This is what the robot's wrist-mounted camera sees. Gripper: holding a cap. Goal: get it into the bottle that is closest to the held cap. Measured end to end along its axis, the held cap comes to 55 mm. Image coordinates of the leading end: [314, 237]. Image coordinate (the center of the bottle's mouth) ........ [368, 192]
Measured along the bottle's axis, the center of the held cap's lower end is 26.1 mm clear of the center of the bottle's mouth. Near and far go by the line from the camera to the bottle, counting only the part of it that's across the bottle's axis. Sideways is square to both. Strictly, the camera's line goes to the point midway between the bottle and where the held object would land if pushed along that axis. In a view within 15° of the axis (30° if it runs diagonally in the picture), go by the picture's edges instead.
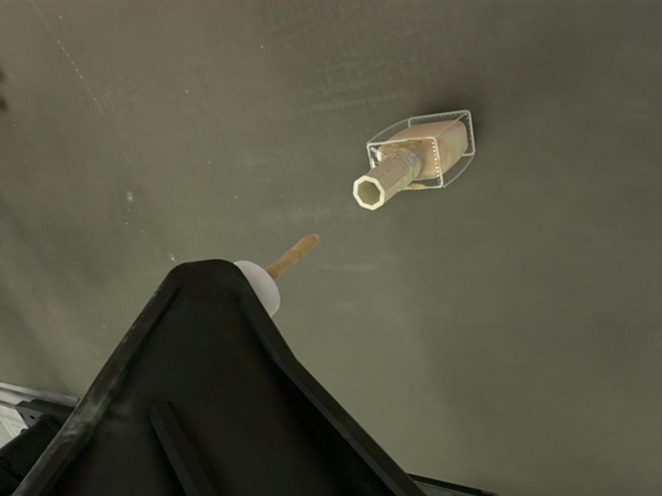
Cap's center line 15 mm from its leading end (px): [283, 263]
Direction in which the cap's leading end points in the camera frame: [0.50, -0.46, 0.74]
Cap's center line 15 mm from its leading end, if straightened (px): [282, 262]
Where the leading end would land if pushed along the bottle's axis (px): [360, 201]
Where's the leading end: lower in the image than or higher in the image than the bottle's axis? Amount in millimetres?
0.3 mm lower
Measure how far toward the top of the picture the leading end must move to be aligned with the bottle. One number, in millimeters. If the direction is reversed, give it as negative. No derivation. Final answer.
+0.3
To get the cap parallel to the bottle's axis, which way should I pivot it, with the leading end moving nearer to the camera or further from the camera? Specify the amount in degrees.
0°
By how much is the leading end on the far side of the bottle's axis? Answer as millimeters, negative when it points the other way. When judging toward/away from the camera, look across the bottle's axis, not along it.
+4.5
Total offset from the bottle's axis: 4.5 mm
